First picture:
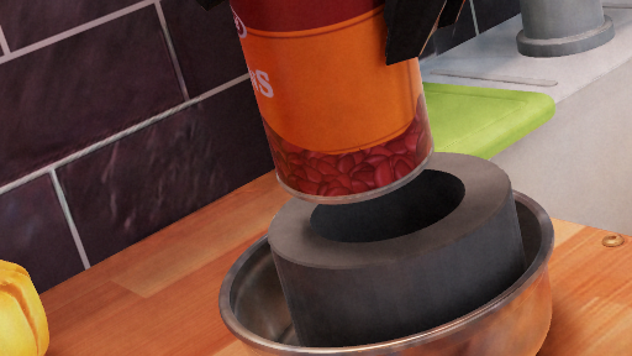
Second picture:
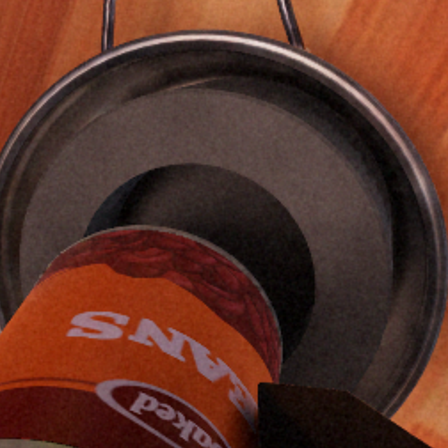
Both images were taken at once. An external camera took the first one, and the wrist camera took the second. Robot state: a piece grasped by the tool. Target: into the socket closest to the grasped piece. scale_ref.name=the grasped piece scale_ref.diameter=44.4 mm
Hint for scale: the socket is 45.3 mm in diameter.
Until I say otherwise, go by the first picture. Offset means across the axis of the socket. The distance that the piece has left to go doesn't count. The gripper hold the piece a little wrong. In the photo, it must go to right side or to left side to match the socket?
Right side
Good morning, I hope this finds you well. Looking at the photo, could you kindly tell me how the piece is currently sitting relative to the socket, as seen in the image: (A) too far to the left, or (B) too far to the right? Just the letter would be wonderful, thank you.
A
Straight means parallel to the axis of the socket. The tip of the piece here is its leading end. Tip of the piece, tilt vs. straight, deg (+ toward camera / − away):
-9.3°
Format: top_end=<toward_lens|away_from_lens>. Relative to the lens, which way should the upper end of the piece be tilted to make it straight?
top_end=away_from_lens
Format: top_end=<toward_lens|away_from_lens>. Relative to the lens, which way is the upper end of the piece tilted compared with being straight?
top_end=toward_lens
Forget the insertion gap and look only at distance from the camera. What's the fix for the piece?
Move it away from the camera.
